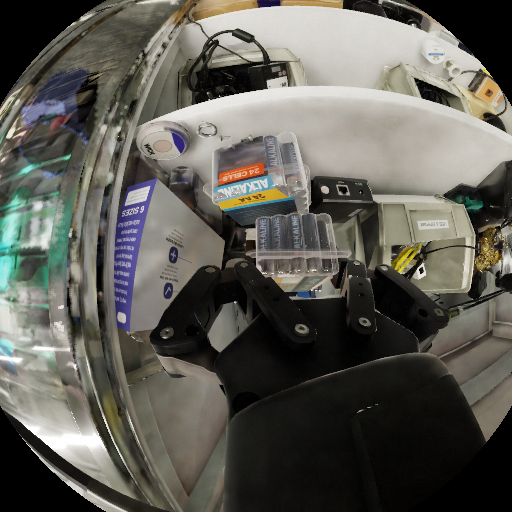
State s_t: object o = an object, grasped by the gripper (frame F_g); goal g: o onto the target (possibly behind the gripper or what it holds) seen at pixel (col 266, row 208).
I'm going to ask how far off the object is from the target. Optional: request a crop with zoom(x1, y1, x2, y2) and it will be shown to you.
zoom(160, 110, 370, 320)
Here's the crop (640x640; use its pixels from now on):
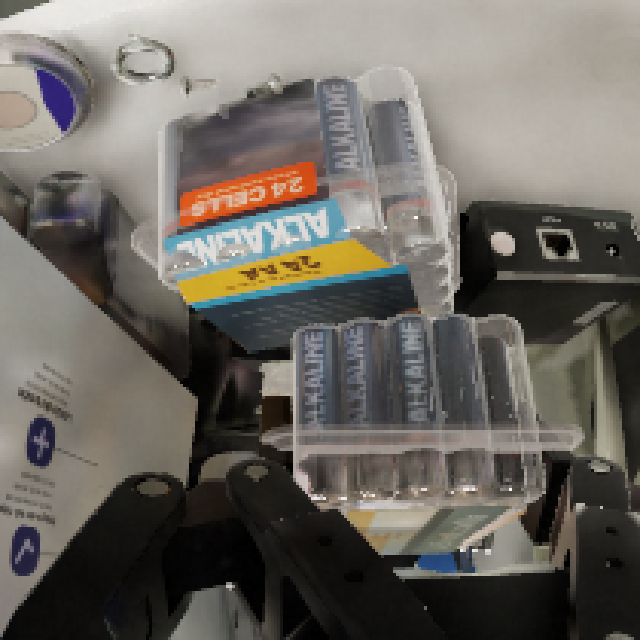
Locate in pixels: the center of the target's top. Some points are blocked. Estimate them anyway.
(325, 300)
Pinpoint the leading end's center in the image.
(394, 372)
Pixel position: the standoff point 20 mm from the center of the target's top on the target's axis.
(333, 367)
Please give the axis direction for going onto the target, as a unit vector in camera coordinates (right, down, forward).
[-0.09, -0.98, 0.17]
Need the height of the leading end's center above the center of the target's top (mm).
24 mm
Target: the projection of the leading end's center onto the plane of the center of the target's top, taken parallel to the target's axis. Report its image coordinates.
(382, 292)
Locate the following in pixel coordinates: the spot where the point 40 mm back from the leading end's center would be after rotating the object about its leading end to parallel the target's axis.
(412, 520)
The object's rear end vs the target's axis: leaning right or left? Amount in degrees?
left, 4°
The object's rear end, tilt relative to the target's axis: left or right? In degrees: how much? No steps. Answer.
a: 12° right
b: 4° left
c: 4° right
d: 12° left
b
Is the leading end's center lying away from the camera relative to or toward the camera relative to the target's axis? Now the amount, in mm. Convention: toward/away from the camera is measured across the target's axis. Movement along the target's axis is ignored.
Unclear from this view: probably between 9 mm toward and 1 mm away. A closer look or another angle would help.
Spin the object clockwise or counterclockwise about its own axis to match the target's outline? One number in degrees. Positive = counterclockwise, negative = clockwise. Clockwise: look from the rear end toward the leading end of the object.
+15
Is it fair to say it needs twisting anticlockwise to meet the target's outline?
Yes
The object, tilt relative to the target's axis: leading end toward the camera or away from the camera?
away
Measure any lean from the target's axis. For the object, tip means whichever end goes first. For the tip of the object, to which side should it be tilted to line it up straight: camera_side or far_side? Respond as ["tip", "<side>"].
["tip", "camera_side"]
